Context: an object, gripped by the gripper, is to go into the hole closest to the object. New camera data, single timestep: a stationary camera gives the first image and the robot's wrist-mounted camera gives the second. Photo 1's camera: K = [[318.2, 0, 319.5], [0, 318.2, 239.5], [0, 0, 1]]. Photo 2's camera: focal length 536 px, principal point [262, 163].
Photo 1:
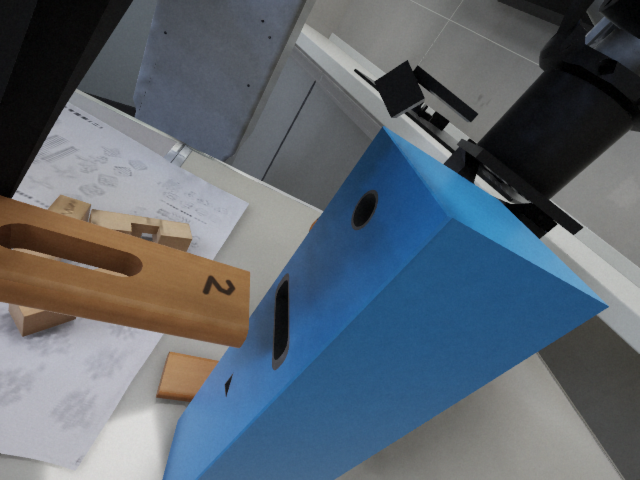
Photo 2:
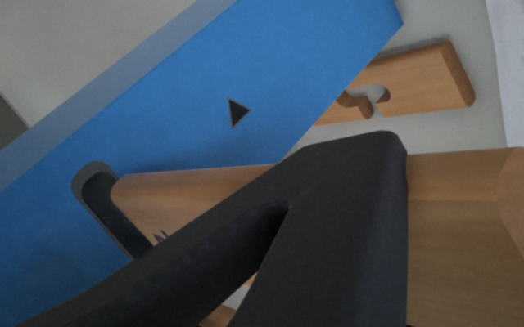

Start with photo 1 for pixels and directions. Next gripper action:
Tilt the object's back end 2.9° toward the top of the picture and 2.5° away from the viewer, pivoting on its leading end. Roll it 2.2° clockwise, as seen from its back end. Shift the object 2.4 mm toward the viewer. Then slide it straight in.
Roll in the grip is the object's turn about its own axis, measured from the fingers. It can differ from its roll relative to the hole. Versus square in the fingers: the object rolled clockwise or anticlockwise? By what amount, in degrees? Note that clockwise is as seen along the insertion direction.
1.4° anticlockwise
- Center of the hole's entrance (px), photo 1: [281, 316]
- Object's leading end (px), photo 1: [244, 306]
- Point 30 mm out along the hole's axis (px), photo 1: [187, 286]
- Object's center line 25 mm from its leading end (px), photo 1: [159, 284]
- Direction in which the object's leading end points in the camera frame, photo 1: [0.85, 0.33, 0.42]
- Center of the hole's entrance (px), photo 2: [125, 220]
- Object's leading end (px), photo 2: [156, 222]
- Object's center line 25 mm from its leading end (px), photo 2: [211, 228]
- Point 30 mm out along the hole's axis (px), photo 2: [187, 233]
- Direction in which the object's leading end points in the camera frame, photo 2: [-0.60, 0.04, 0.80]
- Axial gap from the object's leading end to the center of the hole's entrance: 12.0 mm
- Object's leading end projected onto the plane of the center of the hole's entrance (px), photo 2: [134, 218]
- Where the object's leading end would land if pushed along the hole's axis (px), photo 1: [278, 317]
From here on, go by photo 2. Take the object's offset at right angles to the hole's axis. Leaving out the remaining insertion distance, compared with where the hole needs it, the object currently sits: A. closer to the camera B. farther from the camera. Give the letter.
B
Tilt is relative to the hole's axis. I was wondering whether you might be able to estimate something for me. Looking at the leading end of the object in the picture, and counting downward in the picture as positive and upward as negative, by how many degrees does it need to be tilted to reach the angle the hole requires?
-2.3°
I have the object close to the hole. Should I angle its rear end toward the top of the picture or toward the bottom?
Bottom
